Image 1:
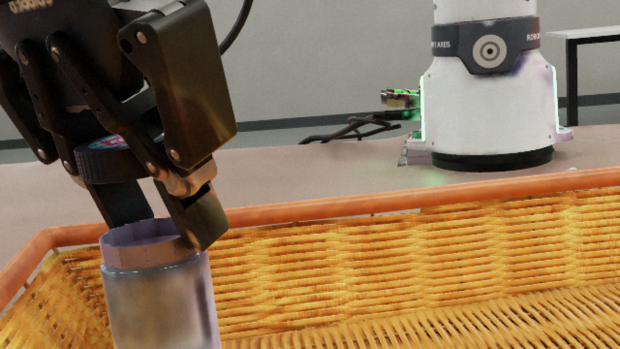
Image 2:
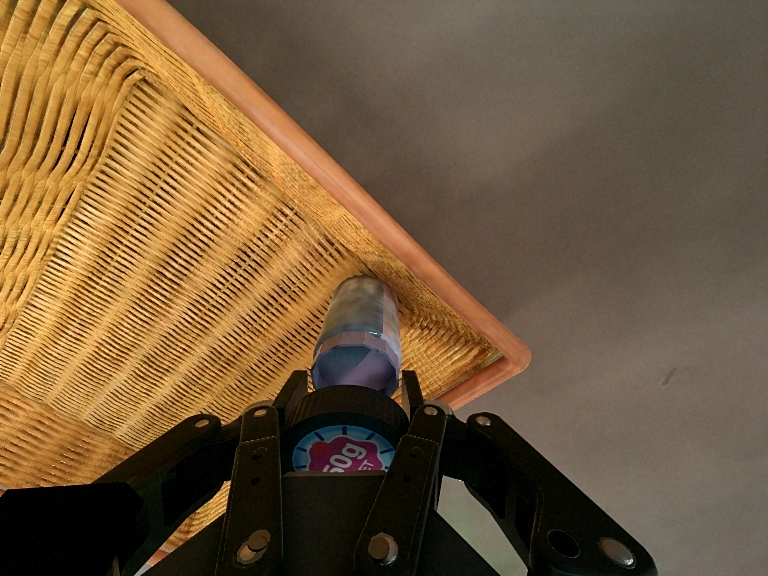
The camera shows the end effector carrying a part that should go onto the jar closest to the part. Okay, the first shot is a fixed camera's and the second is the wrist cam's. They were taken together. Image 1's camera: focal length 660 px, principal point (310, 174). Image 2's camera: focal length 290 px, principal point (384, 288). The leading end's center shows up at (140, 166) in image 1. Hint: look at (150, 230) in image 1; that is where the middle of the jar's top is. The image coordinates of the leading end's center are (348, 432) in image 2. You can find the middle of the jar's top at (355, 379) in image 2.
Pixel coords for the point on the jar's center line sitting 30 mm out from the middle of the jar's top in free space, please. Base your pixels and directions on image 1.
(139, 166)
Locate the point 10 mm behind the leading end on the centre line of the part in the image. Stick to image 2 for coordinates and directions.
(345, 454)
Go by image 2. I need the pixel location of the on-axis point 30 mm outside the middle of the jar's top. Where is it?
(347, 432)
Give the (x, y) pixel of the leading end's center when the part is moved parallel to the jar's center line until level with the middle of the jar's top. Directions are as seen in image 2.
(355, 380)
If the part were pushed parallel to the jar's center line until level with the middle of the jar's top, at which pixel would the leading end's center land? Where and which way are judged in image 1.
(150, 230)
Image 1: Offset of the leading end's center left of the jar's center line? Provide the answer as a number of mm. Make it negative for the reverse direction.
0
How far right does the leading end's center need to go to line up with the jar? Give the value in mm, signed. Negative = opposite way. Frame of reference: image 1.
0
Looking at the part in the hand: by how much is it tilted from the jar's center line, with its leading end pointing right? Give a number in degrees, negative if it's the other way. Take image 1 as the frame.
+3
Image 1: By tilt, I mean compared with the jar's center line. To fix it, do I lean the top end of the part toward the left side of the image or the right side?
Right side
